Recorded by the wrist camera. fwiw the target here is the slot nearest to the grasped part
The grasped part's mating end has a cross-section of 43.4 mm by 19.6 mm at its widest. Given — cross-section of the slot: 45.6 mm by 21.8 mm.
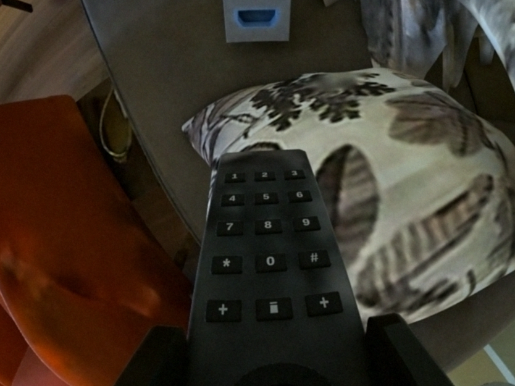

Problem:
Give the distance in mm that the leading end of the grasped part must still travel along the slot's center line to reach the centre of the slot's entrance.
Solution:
Unclear from this far: probably 203 to 237 mm. A closer look would help.
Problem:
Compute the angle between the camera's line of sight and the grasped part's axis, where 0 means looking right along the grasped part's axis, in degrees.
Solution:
31 degrees
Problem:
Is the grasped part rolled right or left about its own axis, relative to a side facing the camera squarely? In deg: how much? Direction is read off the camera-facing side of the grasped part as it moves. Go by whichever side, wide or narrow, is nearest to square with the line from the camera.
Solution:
Right, 2 degrees
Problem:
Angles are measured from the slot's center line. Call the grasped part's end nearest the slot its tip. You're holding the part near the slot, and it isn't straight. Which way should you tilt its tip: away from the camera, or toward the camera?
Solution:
toward
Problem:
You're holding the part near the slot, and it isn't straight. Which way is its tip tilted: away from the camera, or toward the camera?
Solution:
away
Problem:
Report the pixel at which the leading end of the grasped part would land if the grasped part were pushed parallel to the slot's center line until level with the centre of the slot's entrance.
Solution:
(256, 22)
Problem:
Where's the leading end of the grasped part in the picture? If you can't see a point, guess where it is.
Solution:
(263, 167)
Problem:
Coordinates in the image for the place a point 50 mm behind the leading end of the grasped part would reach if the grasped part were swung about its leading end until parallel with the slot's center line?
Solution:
(269, 259)
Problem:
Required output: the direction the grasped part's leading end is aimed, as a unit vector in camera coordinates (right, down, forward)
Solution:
[-0.07, -0.51, 0.86]
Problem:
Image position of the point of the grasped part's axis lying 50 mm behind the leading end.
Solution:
(269, 237)
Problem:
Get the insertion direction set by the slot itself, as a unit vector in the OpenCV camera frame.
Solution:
[-0.06, -0.76, 0.64]
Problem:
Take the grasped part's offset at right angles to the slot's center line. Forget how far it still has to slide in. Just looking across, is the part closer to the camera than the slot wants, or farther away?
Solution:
farther away
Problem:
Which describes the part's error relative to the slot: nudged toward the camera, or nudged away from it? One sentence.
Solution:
It's nudged away from the camera.
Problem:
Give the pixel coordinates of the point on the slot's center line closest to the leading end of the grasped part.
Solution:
(264, 159)
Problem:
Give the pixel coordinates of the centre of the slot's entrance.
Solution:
(256, 18)
